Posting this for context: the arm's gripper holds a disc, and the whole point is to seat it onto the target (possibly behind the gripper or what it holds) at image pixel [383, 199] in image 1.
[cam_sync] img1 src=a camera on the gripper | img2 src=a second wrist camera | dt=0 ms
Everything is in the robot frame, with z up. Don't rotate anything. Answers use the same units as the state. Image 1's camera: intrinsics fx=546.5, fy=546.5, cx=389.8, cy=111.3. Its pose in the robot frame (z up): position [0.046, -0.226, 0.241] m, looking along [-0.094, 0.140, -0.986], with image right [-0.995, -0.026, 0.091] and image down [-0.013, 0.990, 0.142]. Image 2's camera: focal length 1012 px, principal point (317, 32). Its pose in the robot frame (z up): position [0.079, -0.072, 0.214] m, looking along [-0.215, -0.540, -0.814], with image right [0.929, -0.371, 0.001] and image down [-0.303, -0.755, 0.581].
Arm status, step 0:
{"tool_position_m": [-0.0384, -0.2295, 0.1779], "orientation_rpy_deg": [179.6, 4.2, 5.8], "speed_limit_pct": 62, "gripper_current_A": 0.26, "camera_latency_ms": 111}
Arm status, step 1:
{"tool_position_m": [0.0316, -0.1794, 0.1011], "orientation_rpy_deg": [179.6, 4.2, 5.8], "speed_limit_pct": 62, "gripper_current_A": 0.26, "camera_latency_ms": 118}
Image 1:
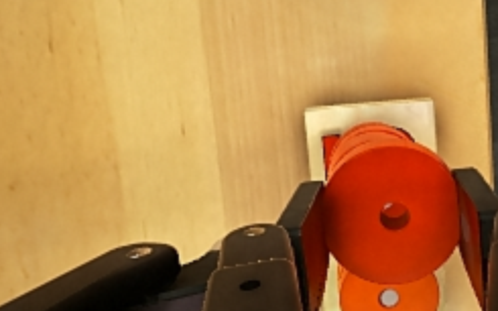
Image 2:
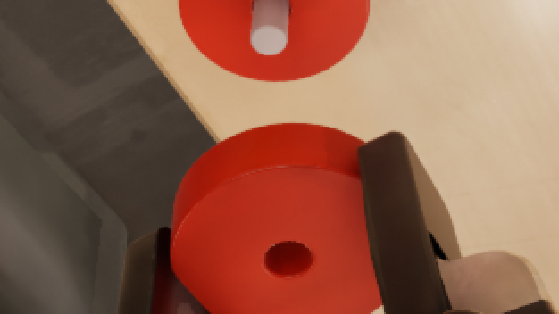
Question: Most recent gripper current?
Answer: 0.26 A
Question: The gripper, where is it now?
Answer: [0.0316, -0.1794, 0.1011]
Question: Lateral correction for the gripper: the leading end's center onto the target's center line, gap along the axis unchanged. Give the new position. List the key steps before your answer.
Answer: Now at [0.0316, -0.1794, 0.1011]
Move by [-0.0010, 0.0095, 0.0000]
x: 0.0316 - 0.0010 = 0.0306
y: -0.1794 + 0.0095 = -0.1699
z: 0.1011 + 0.0000 = 0.1011
=> [0.0306, -0.1699, 0.1011]
